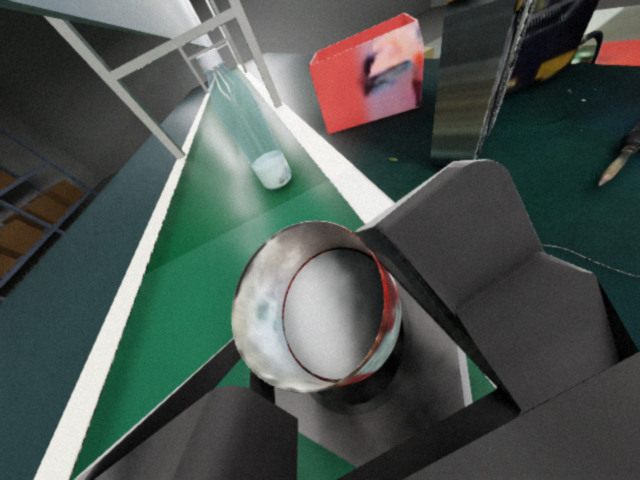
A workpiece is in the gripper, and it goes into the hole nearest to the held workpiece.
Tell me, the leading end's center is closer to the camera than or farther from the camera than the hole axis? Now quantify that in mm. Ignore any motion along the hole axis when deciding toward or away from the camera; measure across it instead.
1 mm closer
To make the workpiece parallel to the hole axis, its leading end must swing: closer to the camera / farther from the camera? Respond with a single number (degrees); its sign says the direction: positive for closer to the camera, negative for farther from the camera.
7
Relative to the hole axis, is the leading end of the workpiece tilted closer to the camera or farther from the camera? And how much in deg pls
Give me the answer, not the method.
7° farther
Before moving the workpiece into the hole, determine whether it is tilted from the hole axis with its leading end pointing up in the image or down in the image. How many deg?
1° up
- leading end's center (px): [333, 305]
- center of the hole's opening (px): [340, 326]
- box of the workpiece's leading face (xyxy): [283, 247, 401, 384]
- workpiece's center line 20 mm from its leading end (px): [316, 299]
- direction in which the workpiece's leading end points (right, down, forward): [0.52, 0.43, 0.74]
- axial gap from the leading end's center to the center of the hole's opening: 16 mm
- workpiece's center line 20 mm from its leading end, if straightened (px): [313, 297]
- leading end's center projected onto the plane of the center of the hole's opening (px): [346, 310]
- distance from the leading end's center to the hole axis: 11 mm
